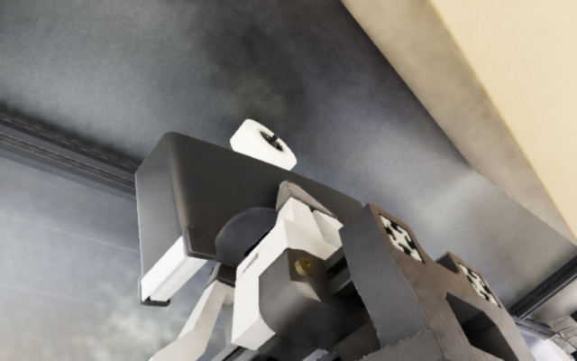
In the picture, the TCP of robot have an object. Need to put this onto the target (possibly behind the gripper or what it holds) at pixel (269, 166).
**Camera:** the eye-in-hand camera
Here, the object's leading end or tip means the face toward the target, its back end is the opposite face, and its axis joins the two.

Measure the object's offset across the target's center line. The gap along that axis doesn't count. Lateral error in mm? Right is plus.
-7.1 mm
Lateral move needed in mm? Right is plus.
7.1 mm
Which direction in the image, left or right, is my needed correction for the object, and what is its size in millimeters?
Right, 7.1 mm
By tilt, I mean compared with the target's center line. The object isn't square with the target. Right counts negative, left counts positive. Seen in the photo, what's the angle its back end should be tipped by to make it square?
5°
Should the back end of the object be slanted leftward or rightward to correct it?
It should be slanted leftward.
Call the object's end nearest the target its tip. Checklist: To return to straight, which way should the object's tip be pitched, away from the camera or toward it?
The tip should be pitched 14° away from the camera.
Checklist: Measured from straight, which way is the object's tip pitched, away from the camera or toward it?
The tip is pitched 14° toward the camera.
